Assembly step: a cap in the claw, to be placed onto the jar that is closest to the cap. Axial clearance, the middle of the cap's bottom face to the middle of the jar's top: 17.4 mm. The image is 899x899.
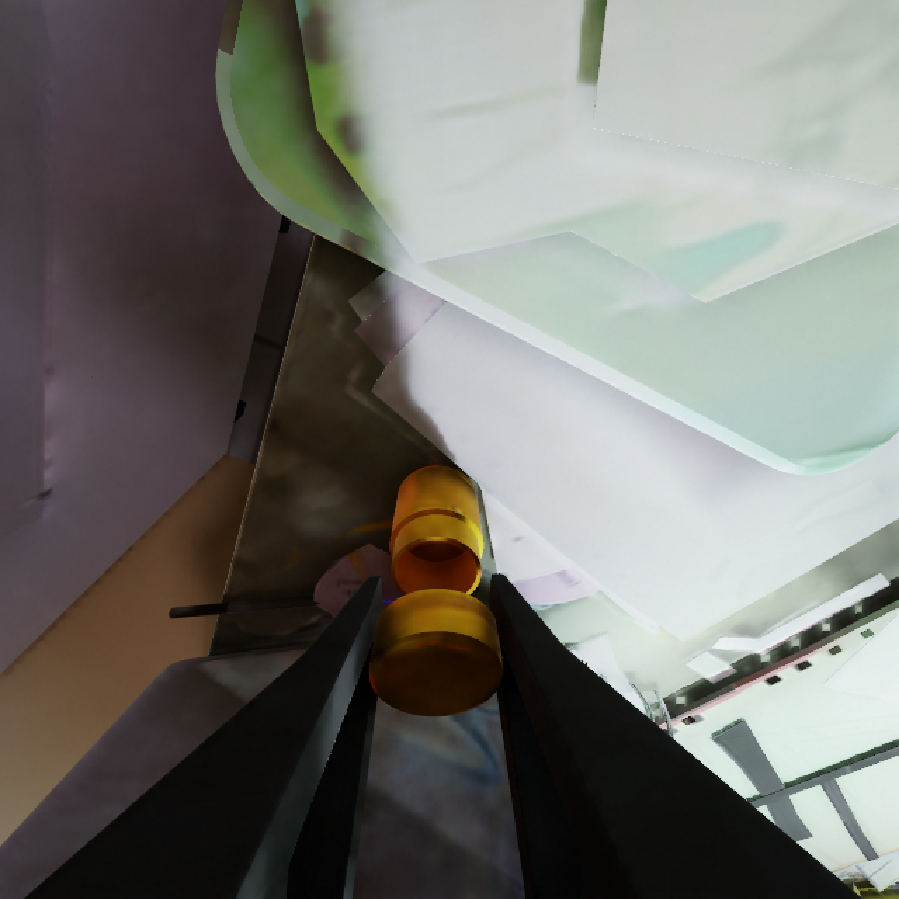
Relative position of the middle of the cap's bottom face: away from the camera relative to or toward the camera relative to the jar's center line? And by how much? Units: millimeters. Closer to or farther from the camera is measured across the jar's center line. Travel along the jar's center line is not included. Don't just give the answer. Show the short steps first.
Leading end at (436, 633), jar at (436, 572)
Gap along the axis ≈ 17.4 mm
Pushed straight on, it lands at (437, 579)
Its miss has a component of 6.7 px away from the camera
Scale that way ≈ 2.8 px/mm
Offset = 6.7 / 2.8 = 2.4 mm
=> 2.4 mm away
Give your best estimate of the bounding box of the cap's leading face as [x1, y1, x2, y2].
[375, 588, 496, 672]
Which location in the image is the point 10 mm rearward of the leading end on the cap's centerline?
(436, 673)
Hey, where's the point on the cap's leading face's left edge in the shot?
(375, 634)
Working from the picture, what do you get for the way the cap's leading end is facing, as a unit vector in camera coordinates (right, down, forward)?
[-0.03, -0.45, 0.89]
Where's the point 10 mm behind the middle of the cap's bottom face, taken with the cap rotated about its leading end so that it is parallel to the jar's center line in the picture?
(435, 673)
